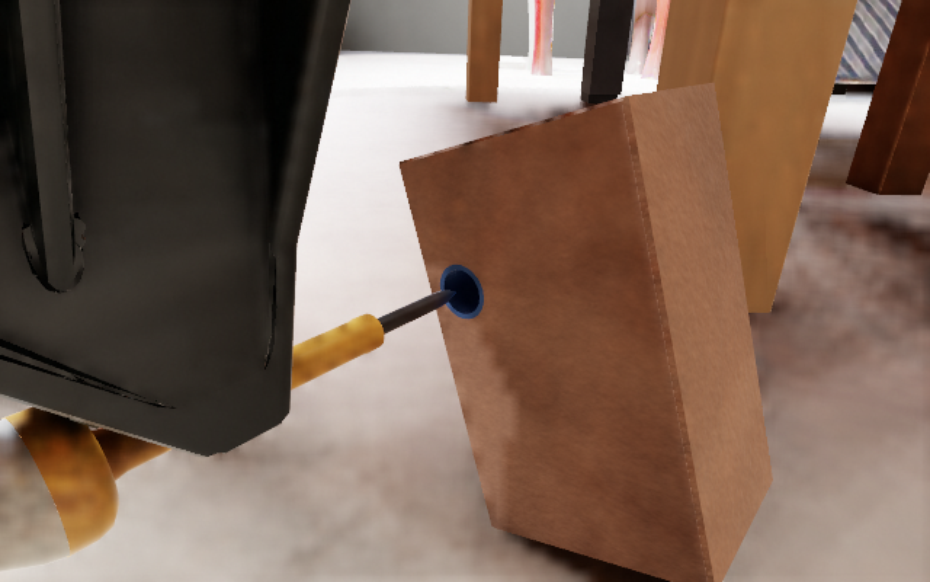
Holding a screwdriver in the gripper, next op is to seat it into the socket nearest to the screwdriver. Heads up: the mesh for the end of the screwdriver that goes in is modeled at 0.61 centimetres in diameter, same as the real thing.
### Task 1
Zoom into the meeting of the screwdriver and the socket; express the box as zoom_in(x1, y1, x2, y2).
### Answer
zoom_in(330, 220, 510, 400)
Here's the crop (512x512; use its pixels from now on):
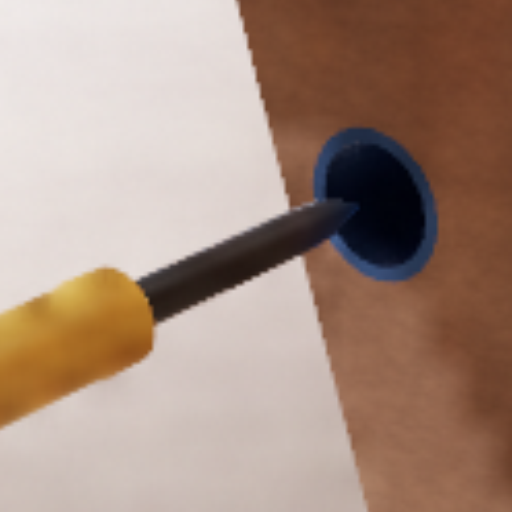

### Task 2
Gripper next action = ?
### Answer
It's lined up and straight, so push it straight in.
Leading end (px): x=354, y=205
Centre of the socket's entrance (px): x=373, y=205
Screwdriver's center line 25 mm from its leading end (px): x=66, y=339
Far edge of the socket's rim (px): x=332, y=224
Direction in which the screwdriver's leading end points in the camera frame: [0.64, -0.30, 0.71]
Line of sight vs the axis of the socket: 45°
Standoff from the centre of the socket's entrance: 2 mm
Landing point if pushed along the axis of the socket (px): x=372, y=196
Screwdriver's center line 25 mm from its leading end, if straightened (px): x=66, y=339
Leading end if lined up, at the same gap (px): x=354, y=214
